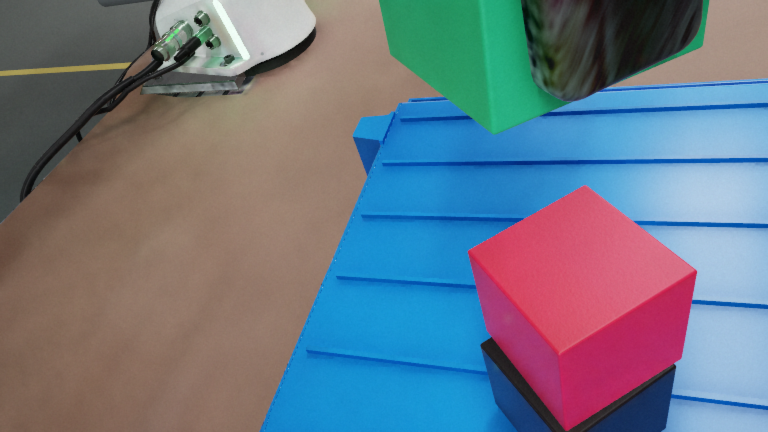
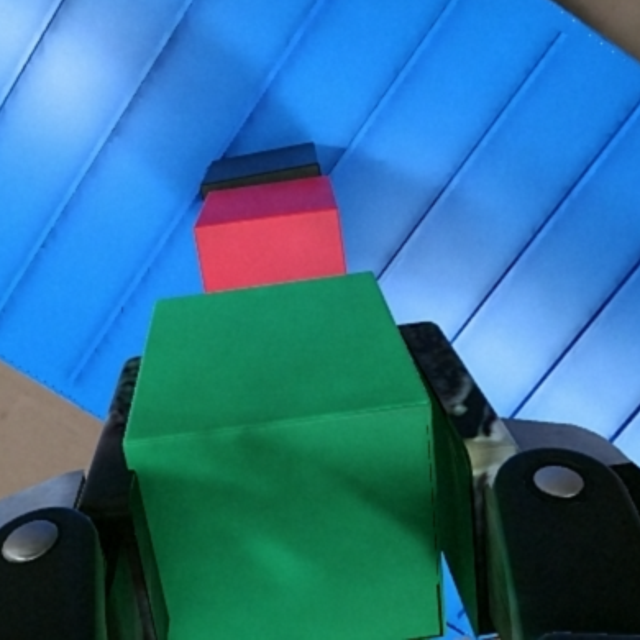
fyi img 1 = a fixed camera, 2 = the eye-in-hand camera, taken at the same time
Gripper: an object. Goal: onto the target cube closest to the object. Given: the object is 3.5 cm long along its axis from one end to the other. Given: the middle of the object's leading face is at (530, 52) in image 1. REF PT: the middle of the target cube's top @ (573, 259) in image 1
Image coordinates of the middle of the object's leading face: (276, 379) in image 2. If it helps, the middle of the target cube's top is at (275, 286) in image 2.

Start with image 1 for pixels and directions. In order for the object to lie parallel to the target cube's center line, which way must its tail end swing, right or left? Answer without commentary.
left

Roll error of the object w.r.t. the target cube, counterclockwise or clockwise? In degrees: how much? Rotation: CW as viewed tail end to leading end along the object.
clockwise, 1°

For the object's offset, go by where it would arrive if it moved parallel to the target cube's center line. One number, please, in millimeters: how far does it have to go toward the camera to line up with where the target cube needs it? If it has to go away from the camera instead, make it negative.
-1.5 mm

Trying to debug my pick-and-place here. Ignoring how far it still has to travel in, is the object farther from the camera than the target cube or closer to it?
Closer

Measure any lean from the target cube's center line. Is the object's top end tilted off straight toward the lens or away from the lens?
Away from the lens, 6 degrees.

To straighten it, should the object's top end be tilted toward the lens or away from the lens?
Toward the lens, 6 degrees.

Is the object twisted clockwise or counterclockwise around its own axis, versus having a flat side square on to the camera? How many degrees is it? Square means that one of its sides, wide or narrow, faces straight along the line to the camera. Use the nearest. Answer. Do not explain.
counterclockwise, 33°

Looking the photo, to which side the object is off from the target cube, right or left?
Left

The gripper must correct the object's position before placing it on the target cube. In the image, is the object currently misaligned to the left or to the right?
To the left
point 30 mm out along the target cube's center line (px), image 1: (569, 158)
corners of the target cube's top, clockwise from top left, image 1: (465, 249), (585, 182), (700, 270), (558, 356)
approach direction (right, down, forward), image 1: [0.25, 0.69, 0.68]
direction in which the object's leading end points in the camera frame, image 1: [0.20, 0.76, 0.62]
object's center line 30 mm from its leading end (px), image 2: (291, 514)
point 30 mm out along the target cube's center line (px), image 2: (273, 341)
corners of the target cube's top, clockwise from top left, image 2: (191, 226), (338, 206), (356, 343), (215, 361)
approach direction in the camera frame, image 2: [0.03, -0.21, 0.98]
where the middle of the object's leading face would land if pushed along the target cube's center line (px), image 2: (279, 265)
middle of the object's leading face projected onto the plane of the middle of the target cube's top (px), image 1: (549, 265)

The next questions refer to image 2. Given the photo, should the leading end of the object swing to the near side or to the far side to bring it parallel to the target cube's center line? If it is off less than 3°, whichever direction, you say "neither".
far side

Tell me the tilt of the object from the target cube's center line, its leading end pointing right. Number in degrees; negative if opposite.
-4

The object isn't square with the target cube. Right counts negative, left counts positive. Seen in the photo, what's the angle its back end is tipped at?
-4°

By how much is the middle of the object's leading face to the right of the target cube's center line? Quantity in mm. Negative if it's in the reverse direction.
+0.8

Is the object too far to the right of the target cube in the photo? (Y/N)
Y
